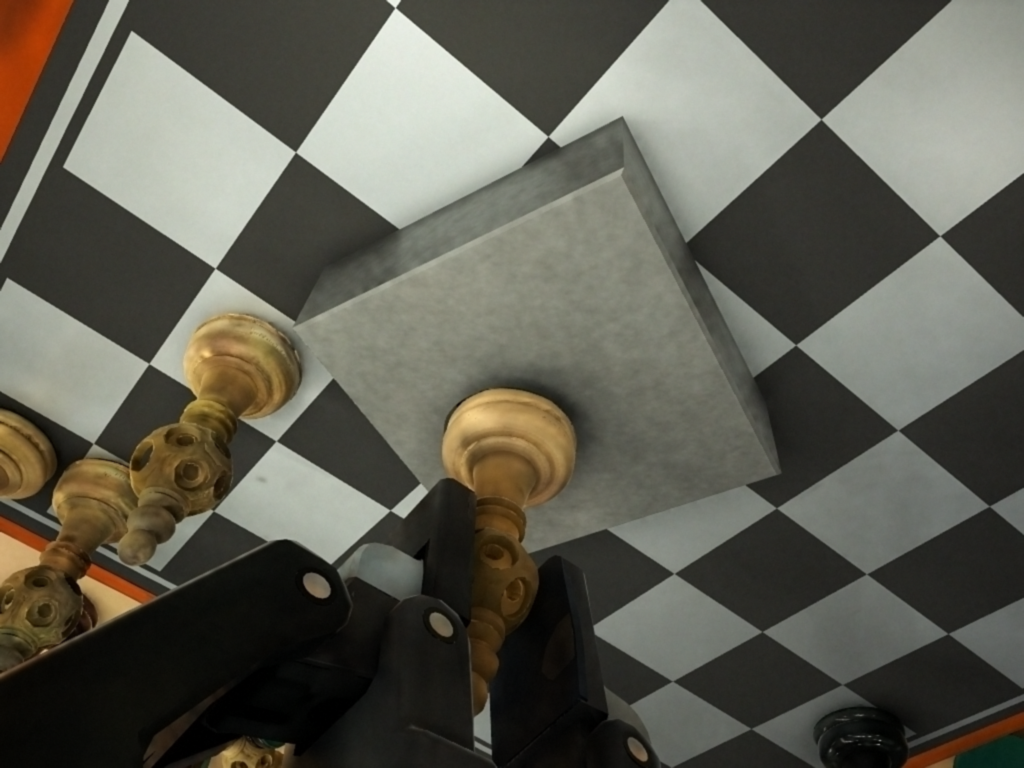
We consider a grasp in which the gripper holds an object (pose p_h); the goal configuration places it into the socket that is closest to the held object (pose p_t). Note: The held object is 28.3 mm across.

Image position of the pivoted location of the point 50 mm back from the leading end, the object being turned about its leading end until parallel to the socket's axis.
(484, 625)
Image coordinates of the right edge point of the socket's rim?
(576, 450)
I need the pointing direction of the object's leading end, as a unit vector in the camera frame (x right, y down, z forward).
[0.10, -0.59, 0.80]
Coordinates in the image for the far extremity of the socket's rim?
(502, 488)
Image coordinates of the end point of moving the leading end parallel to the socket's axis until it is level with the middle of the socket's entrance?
(515, 413)
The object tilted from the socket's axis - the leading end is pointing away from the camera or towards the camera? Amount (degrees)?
Away, 1 degree
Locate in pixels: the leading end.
(511, 436)
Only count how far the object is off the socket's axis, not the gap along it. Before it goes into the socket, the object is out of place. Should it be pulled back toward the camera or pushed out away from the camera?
Pushed out
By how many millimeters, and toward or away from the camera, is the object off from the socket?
8 mm toward the camera.
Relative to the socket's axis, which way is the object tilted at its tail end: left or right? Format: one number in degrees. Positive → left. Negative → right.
0
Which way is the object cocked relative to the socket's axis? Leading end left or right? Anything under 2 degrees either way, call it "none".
none
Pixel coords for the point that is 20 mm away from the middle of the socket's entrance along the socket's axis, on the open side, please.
(500, 502)
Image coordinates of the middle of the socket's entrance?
(509, 440)
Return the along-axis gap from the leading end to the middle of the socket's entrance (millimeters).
8 mm
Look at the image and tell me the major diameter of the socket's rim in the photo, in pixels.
134 px
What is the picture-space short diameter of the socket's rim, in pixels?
99 px
